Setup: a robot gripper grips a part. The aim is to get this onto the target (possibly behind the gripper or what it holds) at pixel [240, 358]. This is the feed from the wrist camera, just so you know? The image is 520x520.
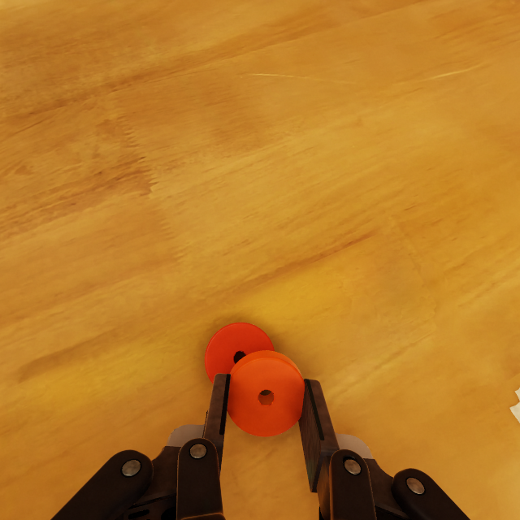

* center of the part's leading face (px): (264,387)
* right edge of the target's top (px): (276,358)
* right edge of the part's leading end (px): (303,388)
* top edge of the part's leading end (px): (265,349)
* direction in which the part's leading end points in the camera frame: [-0.05, -0.05, 1.00]
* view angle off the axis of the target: 5 degrees
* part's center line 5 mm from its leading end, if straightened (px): (266,389)
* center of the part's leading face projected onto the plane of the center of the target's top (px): (261,385)
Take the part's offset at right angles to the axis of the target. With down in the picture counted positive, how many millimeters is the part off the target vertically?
12.9 mm
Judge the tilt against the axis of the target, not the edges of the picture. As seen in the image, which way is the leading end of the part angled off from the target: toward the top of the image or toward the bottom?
top
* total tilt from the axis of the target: 19 degrees
